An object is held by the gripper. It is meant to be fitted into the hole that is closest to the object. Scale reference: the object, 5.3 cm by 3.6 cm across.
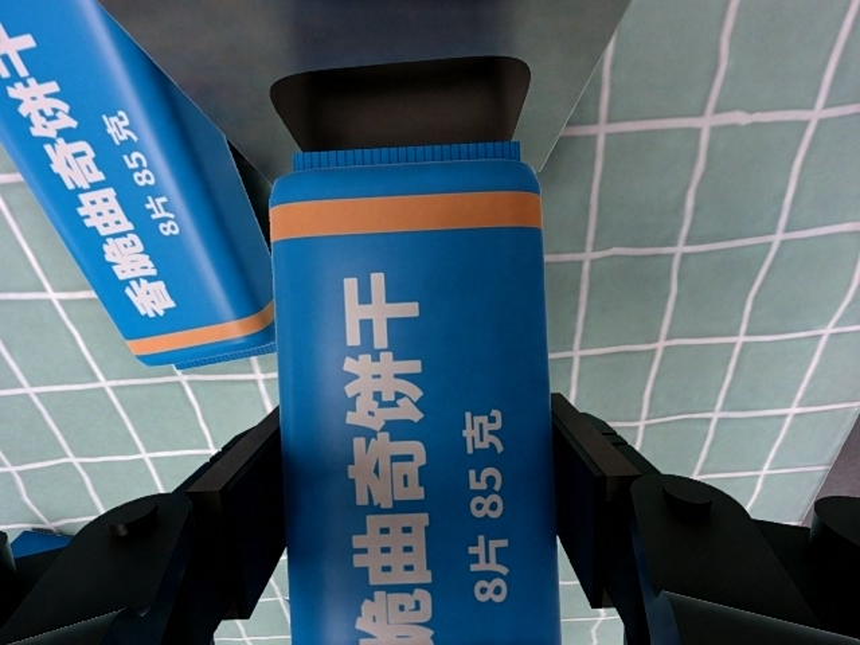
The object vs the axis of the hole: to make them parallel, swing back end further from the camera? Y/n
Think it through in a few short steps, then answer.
If it were straight, the object would be seen about 58° from end-on
It's seen about 65° from end-on
Its back end leans 65 - 58 = 7° further from the camera, so its leading end points nearer to the camera
Answer: No

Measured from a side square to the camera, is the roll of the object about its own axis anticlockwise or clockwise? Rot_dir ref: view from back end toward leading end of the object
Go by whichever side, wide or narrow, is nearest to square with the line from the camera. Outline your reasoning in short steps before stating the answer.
Across its leading end, its midline runs from (300, 153) to (512, 142)
Square to the camera, that would run from (297, 150) to (510, 144)
So it's rolled about 3° anticlockwise
Answer: Anticlockwise

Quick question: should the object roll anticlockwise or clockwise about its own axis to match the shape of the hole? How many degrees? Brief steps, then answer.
Across its leading end, its midline runs from (300, 153) to (512, 142)
Matched to the hole, that would run from (300, 153) to (512, 141)
So it's rolled about 0°
Answer: 0 degrees

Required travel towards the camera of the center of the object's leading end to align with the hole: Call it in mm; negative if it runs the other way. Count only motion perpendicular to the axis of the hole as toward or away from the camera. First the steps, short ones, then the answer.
Leading end at (405, 147), hole at (405, 125)
Gap along the axis ≈ 7.8 mm
Pushed straight in, it lands at (403, 115)
Its miss has a component of 10.5 px nearer to the camera
Scale that way ≈ 2.82 px/mm
Offset = 10.5 / 2.82 = 3.7 mm
Answer: -3.7

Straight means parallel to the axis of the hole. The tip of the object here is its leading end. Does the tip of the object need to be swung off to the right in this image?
No.

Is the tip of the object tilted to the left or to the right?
The tip is tilted to the right.

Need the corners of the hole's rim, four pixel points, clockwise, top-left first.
(252, 76), (541, 49), (505, 158), (317, 175)

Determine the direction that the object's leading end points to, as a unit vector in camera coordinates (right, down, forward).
[-0.05, -1.00, -0.01]

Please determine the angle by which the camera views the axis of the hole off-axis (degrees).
56

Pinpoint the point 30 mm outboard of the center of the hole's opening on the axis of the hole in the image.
(414, 249)

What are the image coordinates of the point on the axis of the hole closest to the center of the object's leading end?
(407, 157)
